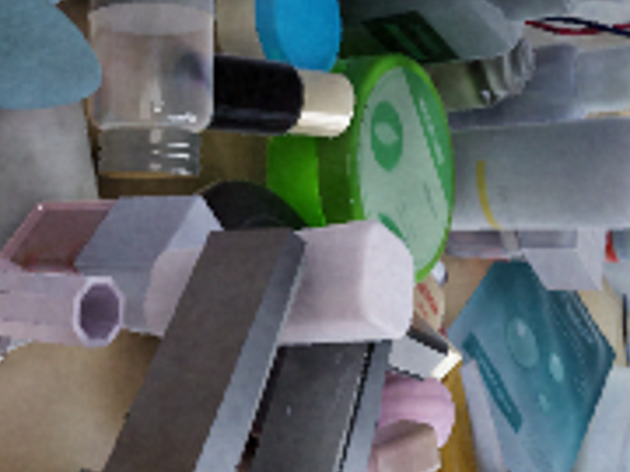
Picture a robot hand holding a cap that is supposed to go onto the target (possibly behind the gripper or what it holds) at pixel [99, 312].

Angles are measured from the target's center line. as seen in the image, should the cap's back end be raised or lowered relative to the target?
it should be lowered.
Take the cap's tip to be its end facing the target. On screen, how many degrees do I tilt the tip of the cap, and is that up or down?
7.3°, up
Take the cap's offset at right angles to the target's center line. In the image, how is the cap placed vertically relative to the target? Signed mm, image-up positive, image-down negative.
+3 mm
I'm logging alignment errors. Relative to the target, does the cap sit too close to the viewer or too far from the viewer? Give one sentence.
It sits too far from the viewer.
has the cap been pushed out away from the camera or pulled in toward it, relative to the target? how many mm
pushed out away from the camera, 4 mm
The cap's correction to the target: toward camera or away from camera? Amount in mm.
Toward camera, 4 mm.
